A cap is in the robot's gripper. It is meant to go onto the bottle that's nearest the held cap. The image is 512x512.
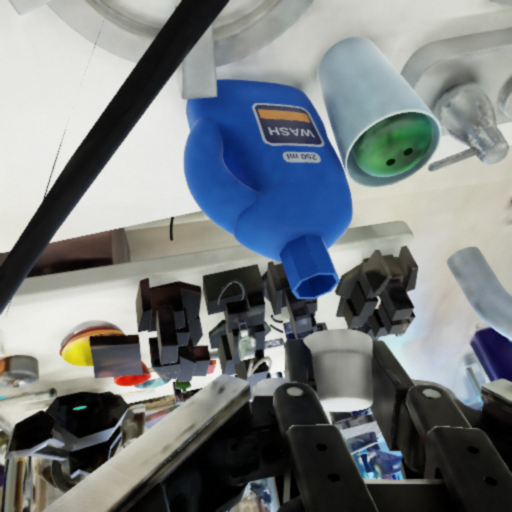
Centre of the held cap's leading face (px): (336, 341)
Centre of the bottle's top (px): (316, 286)
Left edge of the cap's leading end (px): (302, 344)
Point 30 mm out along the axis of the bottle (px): (341, 355)
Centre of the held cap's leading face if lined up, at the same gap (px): (336, 341)
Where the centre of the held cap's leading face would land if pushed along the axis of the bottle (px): (316, 286)
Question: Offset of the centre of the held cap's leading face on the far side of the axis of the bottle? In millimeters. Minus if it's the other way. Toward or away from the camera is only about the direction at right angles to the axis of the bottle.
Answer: 0.2
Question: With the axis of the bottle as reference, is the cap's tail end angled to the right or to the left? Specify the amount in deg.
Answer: 15.2° left
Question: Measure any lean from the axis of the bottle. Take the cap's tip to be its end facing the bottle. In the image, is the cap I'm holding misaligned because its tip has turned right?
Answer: Yes
